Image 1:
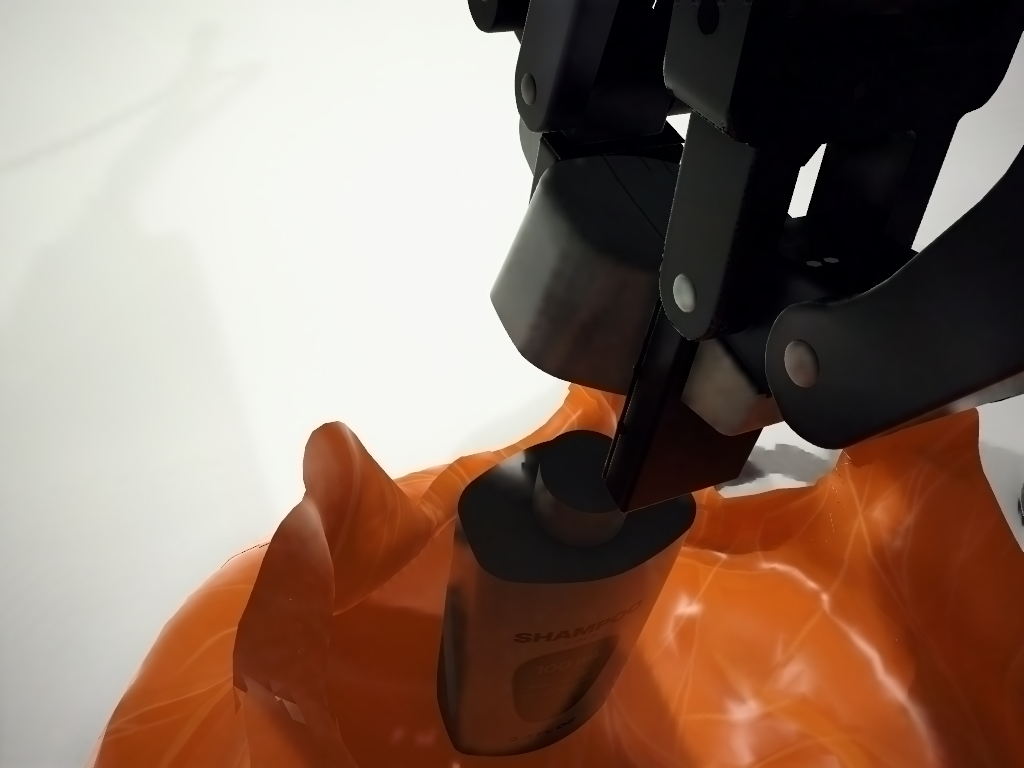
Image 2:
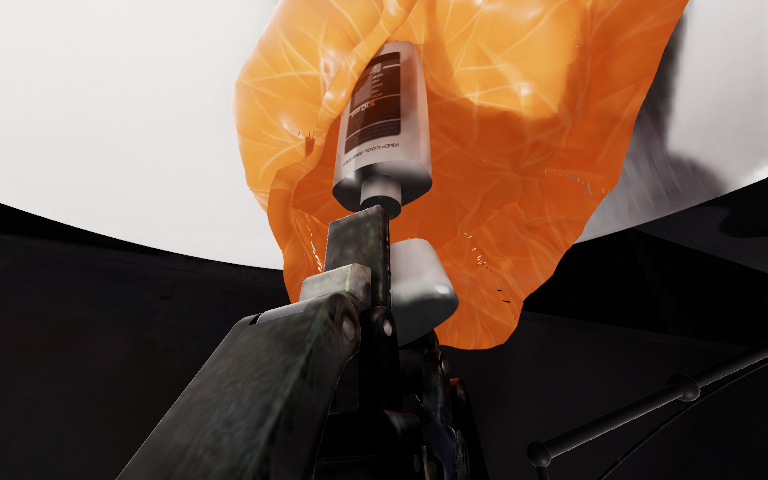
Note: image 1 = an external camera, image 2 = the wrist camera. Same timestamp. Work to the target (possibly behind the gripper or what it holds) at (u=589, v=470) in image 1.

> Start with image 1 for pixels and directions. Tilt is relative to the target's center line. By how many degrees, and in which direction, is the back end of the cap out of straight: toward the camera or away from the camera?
13°, away from the camera
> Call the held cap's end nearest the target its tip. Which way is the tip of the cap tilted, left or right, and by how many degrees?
Left, 12 degrees
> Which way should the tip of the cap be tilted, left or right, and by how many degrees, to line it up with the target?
Right, 12 degrees
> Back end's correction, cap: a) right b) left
b
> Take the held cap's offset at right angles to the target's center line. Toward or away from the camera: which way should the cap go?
Toward the camera
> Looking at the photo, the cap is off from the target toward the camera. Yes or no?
No
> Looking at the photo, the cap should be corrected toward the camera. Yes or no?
Yes
